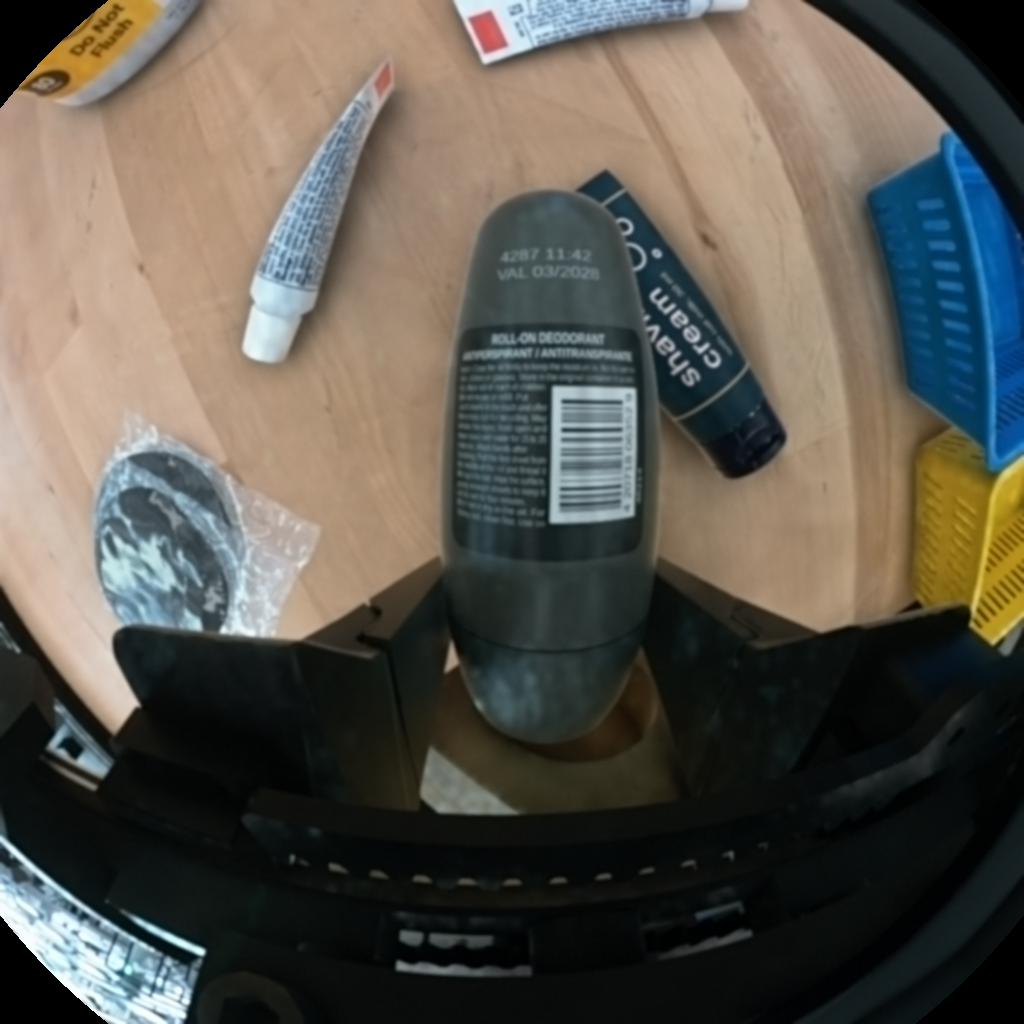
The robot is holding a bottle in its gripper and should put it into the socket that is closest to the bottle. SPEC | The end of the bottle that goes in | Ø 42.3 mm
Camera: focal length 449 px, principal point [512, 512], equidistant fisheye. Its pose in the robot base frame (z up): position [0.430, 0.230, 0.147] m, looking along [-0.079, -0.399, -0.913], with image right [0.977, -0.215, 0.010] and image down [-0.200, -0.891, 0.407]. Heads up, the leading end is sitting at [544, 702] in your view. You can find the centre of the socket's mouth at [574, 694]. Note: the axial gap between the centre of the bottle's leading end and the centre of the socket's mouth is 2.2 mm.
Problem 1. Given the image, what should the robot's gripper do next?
Swing the bottle's back end 8° nearer to the camera, pivoting on its leading end. Shift the bottle 8 mm to the right and 5 mm further from the camera. Then guide it straight in.

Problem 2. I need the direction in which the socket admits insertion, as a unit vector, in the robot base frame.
[-0.19, -0.98, 0.00]

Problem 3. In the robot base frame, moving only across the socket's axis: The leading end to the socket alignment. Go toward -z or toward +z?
-z

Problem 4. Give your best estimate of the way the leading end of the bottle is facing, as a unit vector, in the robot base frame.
[-0.21, -0.97, 0.14]

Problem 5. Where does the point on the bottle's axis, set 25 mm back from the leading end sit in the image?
[547, 616]

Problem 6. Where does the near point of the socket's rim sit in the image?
[571, 762]

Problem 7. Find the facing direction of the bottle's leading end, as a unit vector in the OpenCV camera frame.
[0.01, 0.96, 0.28]

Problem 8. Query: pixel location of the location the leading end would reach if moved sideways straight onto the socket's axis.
[575, 689]

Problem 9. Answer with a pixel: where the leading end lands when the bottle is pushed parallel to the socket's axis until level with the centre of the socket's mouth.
[543, 708]
